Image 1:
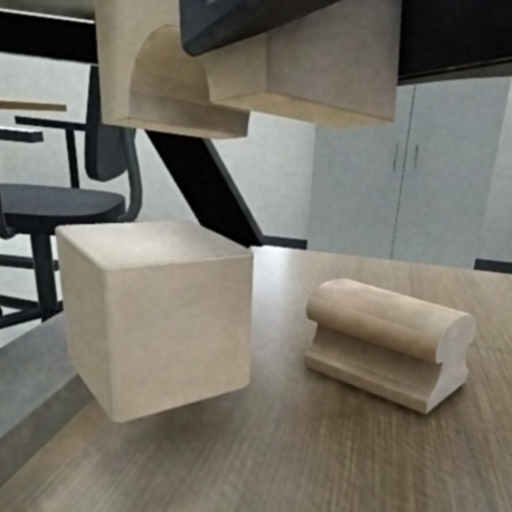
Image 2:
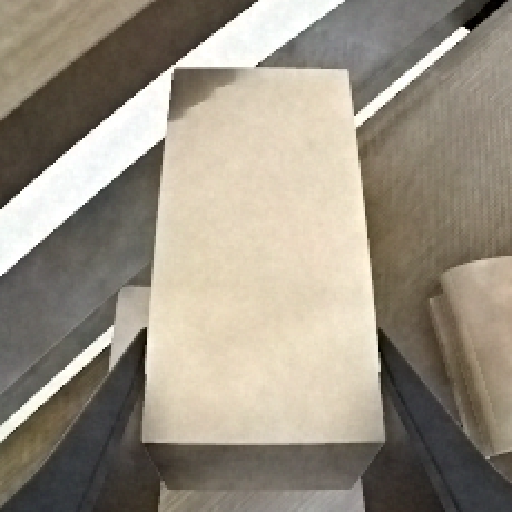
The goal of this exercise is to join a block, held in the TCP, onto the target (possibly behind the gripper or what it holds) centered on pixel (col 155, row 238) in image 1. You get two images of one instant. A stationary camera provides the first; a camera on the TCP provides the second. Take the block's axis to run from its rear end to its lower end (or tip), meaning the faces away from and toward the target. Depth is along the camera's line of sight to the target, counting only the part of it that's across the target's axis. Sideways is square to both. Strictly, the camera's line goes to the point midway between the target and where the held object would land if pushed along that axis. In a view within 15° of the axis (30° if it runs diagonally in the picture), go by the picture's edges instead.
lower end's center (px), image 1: [234, 123]
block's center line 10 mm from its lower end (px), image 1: [233, 70]
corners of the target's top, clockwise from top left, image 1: [49, 224], [190, 219], [262, 253], [102, 267]
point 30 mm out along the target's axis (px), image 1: [149, 67]
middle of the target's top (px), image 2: [175, 356]
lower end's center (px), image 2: [258, 315]
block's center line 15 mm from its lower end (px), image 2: [259, 272]
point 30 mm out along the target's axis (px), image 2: [147, 312]
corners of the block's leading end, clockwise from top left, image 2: [184, 173], [330, 174], [351, 489], [167, 490]
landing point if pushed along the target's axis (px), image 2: [262, 347]
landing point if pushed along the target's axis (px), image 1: [232, 231]
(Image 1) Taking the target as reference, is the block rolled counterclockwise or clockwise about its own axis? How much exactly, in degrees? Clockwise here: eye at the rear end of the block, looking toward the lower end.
3° counterclockwise
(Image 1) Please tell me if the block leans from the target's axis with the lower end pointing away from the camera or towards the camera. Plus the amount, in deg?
9° towards
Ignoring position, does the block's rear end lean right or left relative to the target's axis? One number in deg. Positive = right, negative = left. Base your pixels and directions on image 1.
-1
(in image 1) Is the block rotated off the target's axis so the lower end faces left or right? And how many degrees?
1° right
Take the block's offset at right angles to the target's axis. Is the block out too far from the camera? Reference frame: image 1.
Yes
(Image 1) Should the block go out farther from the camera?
No
